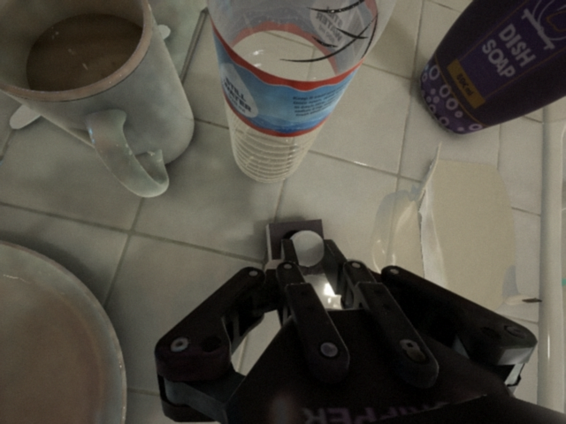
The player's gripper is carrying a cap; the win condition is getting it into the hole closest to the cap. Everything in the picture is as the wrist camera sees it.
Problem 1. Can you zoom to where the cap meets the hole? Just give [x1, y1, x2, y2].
[250, 200, 350, 300]
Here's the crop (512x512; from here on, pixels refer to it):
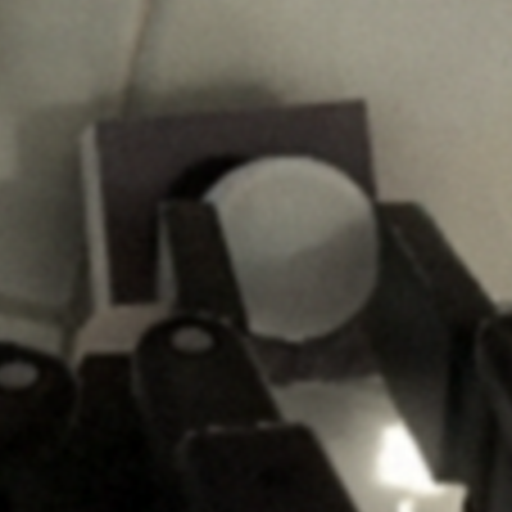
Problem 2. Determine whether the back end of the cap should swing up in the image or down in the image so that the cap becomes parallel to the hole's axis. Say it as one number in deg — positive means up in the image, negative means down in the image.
0
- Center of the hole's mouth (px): [240, 241]
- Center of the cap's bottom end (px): [276, 246]
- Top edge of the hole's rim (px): [239, 151]
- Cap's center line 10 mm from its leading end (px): [291, 246]
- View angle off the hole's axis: 12°
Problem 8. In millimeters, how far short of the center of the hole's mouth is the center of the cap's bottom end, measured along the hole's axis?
Hard to tell from nearly end-on: probably 0 to 18 mm. A side view would help.
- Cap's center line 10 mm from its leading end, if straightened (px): [293, 246]
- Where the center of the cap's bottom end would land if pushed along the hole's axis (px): [272, 246]
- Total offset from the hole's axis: 5 mm
